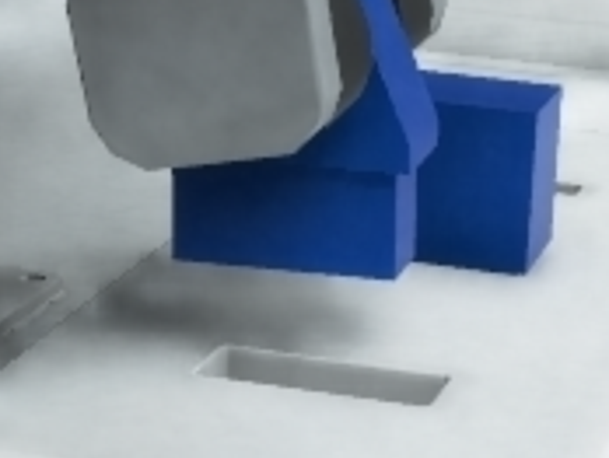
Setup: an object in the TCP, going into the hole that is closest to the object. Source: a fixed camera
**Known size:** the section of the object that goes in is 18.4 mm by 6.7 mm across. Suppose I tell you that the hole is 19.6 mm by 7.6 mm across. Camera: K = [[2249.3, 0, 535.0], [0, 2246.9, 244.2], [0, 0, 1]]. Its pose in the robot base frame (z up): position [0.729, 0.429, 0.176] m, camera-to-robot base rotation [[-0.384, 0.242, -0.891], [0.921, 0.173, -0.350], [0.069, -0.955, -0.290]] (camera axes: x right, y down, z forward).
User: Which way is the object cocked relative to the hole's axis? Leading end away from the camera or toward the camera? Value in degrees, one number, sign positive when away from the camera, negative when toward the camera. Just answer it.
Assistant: 0.4

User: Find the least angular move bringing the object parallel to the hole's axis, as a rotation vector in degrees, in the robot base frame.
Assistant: [-1, -1, 0]

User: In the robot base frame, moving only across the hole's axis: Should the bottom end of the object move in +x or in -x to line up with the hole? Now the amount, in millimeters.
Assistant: +x, 2.8 mm

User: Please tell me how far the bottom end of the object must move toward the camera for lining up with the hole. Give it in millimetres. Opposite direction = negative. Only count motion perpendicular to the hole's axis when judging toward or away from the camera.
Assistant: 4.5

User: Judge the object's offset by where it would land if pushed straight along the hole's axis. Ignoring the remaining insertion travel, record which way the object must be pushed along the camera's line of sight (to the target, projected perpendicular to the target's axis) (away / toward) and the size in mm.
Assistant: Toward, 4.5 mm

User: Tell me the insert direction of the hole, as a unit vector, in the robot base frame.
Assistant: [0.00, 0.00, -1.00]

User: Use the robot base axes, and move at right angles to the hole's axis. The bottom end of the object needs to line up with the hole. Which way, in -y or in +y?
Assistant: +y

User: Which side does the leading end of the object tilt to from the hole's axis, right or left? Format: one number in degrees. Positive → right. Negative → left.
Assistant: 1.8

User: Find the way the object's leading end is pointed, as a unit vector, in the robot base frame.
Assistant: [-0.02, 0.02, -1.00]

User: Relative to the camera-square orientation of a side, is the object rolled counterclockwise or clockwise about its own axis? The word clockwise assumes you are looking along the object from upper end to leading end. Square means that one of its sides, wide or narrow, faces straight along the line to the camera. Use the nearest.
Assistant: clockwise
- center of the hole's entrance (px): (322, 373)
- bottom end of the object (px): (294, 258)
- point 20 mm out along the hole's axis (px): (333, 133)
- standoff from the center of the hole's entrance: 8.3 mm
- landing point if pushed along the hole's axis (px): (290, 353)
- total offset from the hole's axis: 5.2 mm
